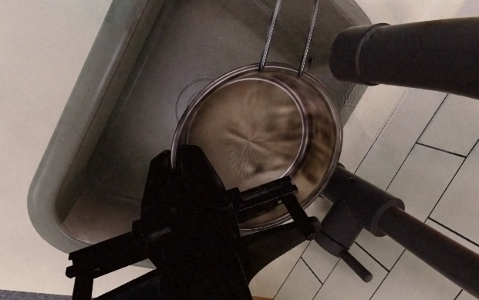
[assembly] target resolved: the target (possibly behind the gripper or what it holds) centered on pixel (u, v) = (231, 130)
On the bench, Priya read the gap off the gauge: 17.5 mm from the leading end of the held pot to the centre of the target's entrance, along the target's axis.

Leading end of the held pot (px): [248, 140]
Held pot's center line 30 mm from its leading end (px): [266, 159]
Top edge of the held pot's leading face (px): [250, 71]
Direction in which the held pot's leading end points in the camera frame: [-0.31, -0.39, 0.87]
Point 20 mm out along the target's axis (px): [242, 139]
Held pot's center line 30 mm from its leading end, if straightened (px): [269, 156]
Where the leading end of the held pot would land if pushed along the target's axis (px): [239, 133]
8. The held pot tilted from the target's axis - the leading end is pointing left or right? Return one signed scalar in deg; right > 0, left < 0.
4
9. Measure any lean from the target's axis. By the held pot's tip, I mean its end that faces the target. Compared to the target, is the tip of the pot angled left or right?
Right.
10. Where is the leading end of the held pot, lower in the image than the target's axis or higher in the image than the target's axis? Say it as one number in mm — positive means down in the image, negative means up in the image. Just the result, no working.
2.5
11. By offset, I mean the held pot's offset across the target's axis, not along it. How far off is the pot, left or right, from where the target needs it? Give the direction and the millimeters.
5.8 mm right
